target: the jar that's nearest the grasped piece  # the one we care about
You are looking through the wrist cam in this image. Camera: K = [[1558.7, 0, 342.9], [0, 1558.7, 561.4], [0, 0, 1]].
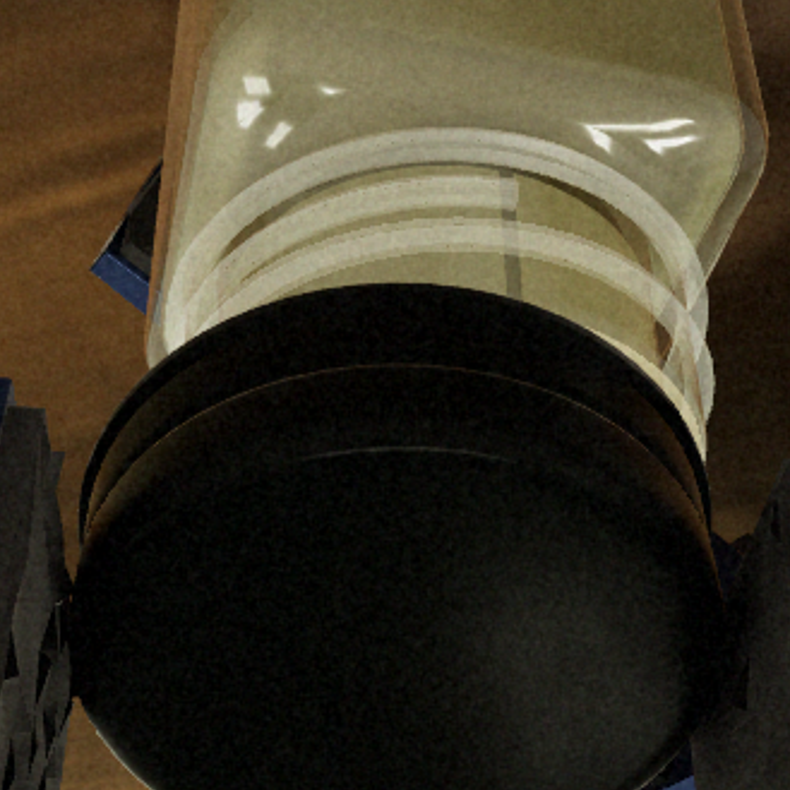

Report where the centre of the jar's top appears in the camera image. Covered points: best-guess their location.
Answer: (439, 483)
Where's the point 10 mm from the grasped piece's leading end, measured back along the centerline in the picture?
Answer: (394, 650)
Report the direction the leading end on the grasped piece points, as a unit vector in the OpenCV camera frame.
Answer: [0.01, -0.70, 0.71]
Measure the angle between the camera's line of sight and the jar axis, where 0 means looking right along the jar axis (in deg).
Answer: 53°
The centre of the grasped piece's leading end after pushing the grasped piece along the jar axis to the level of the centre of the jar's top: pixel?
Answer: (392, 487)
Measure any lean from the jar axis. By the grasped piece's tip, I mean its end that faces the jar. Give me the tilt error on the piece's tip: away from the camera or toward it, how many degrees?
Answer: Away from the camera, 12°
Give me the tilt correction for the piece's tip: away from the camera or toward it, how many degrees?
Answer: Toward the camera, 12°
